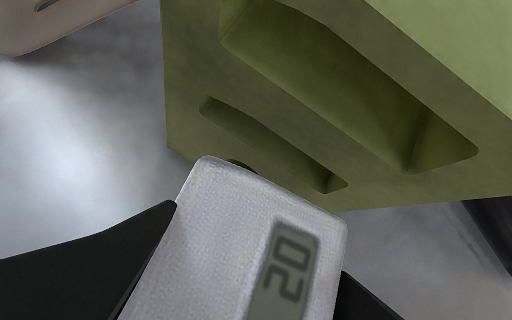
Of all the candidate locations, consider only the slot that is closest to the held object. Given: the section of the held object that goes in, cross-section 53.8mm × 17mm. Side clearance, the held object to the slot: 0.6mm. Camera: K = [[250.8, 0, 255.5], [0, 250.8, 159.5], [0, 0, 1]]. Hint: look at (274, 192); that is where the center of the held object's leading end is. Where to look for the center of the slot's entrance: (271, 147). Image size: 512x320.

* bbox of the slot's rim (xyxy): [199, 93, 345, 194]
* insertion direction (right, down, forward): [0.46, -0.80, 0.38]
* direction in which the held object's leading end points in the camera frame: [0.34, -0.83, 0.45]
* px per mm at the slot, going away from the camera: 1.4
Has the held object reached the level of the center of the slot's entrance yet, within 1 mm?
no
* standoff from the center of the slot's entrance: 11.3 mm
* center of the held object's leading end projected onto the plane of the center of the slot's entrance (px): (288, 164)
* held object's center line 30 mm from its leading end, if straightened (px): (228, 282)
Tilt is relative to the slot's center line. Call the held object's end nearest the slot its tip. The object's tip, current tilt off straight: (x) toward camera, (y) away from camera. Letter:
y
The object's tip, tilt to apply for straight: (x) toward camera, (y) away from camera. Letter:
x
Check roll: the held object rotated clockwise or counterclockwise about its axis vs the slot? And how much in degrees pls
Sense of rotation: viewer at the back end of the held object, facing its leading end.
clockwise, 1°
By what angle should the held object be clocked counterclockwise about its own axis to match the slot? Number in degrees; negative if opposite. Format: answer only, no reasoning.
1
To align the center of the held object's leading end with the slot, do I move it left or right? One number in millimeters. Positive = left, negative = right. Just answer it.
7.7
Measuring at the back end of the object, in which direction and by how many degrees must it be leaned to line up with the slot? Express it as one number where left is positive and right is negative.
+7°
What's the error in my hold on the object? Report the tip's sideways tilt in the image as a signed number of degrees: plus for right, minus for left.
-7°
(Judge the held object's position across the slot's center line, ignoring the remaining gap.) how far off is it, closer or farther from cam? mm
farther, 5.7 mm
